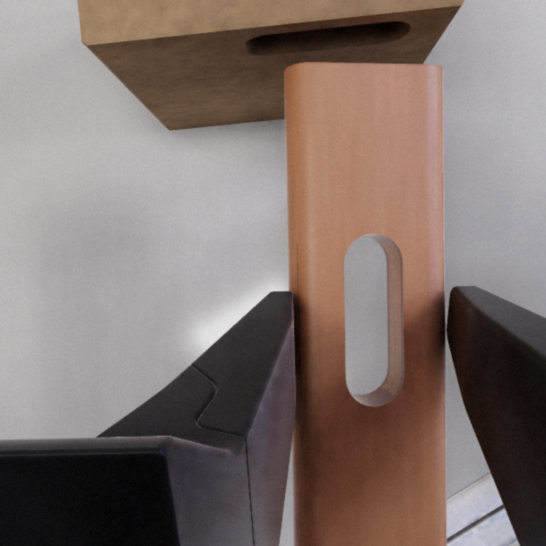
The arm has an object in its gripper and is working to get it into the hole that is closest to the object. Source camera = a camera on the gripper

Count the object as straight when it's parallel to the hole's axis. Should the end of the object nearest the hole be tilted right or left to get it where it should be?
left

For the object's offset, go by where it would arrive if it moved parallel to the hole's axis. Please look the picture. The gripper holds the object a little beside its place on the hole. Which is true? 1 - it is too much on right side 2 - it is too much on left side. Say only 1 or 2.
1
